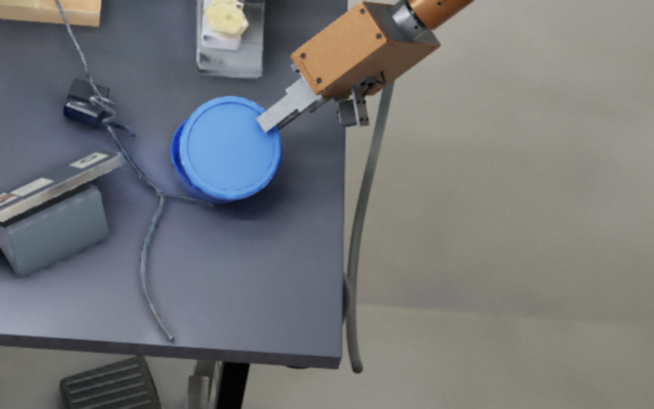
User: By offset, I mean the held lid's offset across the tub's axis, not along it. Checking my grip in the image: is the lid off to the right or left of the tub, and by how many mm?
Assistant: Right, 11.1 mm

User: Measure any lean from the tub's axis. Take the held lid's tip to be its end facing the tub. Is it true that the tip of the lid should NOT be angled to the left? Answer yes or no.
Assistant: yes

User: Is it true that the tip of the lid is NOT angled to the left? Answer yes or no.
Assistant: no

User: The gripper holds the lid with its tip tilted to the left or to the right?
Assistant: The tip is tilted to the left.

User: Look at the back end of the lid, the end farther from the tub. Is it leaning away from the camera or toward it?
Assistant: Toward it

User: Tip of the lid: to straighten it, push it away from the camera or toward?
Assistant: Toward

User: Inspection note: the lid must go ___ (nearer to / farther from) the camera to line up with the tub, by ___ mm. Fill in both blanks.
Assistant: Farther from, 6.8 mm

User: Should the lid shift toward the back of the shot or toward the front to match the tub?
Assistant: Toward the back
